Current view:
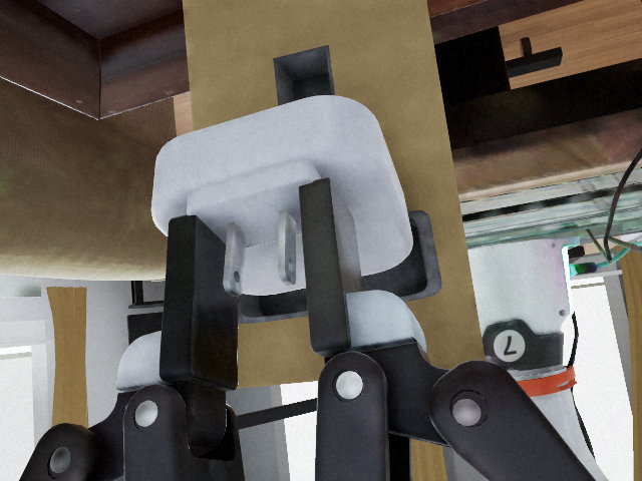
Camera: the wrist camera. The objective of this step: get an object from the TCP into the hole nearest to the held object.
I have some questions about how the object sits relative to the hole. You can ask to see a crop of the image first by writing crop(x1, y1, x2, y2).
crop(180, 30, 500, 350)
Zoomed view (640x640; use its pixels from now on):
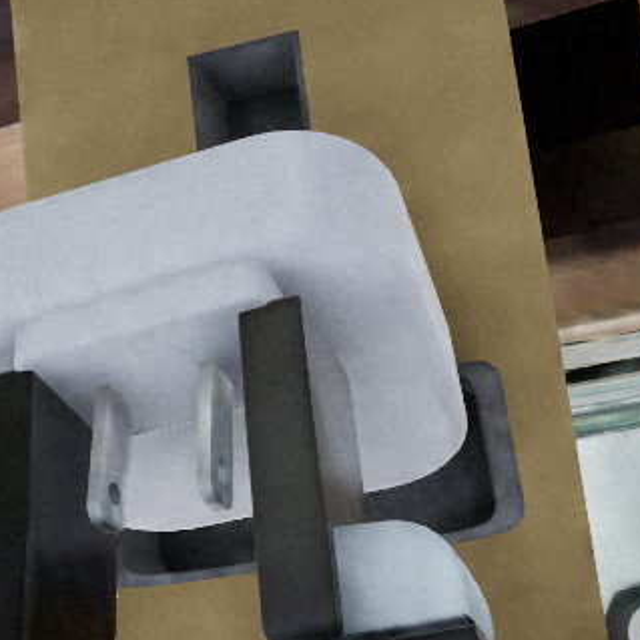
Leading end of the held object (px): (287, 453)
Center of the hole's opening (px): (294, 479)
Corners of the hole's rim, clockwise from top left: (109, 431), (475, 372), (499, 532), (123, 579)
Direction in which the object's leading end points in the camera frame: [0.32, 0.43, 0.84]
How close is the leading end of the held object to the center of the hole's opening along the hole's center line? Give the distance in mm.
Hard to tell when looking along the axis: probably 0 to 19 mm. A side view would settle it.
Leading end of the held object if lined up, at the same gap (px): (278, 475)
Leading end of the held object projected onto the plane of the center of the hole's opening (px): (302, 458)
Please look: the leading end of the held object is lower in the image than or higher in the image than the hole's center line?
Higher
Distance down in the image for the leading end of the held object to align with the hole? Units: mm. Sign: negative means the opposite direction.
3.5
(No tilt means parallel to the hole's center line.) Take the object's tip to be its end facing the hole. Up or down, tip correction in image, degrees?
Up 18.9°
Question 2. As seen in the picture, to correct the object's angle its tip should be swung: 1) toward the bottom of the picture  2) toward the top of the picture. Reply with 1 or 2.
2
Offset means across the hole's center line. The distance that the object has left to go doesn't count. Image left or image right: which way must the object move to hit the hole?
Image left
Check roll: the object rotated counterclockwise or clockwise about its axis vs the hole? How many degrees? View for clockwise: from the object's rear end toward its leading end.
Counterclockwise, 2.5 degrees
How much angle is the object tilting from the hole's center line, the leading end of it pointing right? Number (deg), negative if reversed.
4.7
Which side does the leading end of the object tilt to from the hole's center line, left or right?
Right
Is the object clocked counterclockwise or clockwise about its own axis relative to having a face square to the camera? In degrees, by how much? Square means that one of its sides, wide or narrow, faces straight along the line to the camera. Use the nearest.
Clockwise, 29.7 degrees
